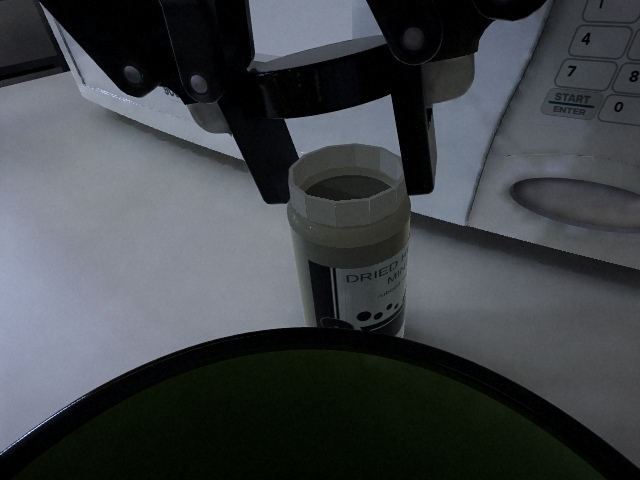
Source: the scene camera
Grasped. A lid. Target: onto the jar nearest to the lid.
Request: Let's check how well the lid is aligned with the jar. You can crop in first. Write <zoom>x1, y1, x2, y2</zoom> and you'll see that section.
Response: <zoom>250, 0, 500, 250</zoom>
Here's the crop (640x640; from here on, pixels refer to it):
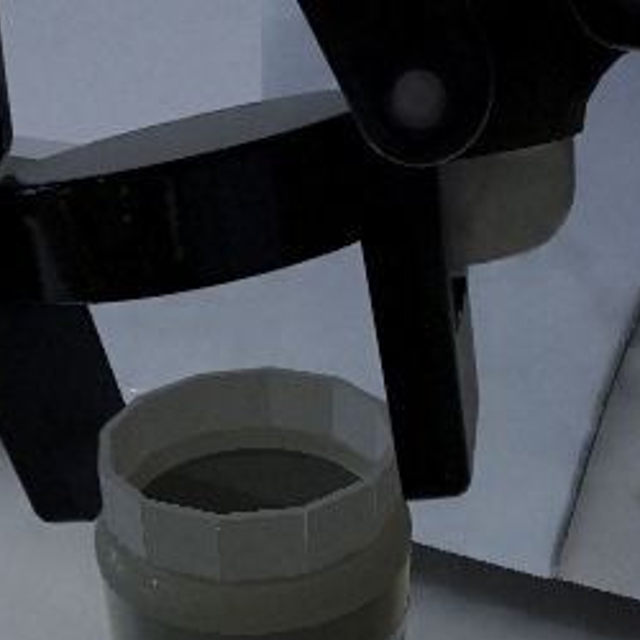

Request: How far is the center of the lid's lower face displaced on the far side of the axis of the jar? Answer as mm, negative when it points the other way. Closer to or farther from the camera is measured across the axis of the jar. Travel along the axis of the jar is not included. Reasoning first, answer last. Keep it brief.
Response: Bottom at (210,243), jar at (246,435)
Gap along the axis ≈ 24.2 mm
Pushed straight on, it lands at (223,431)
Its miss has a component of 5.8 px farther from the camera
Scale that way ≈ 3.88 px/mm
Offset = 5.8 / 3.88 = 1.5 mm
Final answer: +1.5

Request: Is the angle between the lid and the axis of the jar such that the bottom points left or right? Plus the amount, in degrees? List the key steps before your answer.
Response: Bottom at (210,243)
10 mm back along its center line: (192,150)
If it were straight, that would be at (204,151)
The difference has a component of 12.3 px left
At about 9.19 px/mm, that's 12.3 / 9.19 = 1.3 mm
Its tail end leans asin(1.3 / 10) = 7° that way, so its bottom points right
Final answer: 7° right

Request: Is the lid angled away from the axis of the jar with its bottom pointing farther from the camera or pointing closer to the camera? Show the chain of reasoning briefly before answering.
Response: If it were straight, the lid would be seen about 70° from end-on
It's seen about 80° from end-on
Its tail end leans 80 - 70 = 10° farther from the camera, so its bottom points closer to the camera
Final answer: closer

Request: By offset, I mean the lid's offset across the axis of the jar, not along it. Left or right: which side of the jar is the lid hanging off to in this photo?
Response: left

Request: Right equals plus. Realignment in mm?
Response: 3.0 mm
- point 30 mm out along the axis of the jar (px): (234,193)
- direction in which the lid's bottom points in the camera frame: [0.21, 0.86, 0.47]
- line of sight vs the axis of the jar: 61°
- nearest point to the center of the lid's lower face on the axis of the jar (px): (237,245)
